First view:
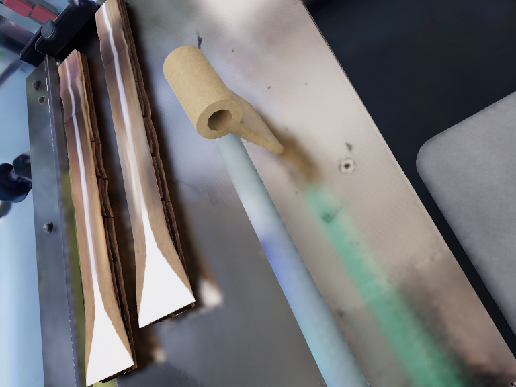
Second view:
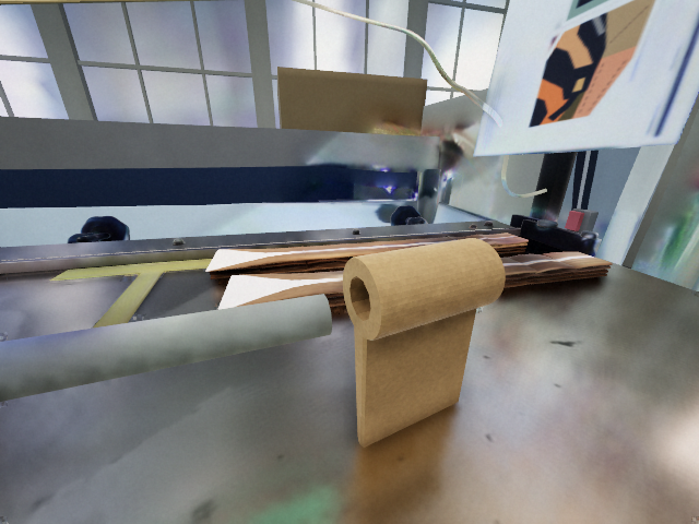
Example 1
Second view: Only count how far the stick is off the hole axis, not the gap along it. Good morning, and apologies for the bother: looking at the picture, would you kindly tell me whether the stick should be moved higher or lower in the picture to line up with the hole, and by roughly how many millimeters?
Higher, by 2.4 mm

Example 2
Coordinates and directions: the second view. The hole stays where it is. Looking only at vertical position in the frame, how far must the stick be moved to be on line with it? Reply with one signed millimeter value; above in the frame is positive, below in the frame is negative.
+2.4 mm

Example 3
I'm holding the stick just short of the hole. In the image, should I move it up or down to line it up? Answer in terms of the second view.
up

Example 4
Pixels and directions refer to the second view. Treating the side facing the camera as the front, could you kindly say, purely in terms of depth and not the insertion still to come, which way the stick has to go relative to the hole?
Toward the front

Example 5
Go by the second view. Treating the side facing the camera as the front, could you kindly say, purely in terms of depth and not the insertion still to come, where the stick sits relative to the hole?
Behind it

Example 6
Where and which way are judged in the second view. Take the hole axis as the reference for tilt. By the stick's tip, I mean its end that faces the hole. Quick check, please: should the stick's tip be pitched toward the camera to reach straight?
No

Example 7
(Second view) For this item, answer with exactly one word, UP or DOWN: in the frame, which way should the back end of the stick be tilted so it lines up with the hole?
DOWN

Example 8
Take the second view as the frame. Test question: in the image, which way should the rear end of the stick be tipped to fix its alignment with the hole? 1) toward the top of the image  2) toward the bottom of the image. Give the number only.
2

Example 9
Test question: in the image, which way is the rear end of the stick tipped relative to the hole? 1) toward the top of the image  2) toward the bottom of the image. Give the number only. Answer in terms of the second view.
1
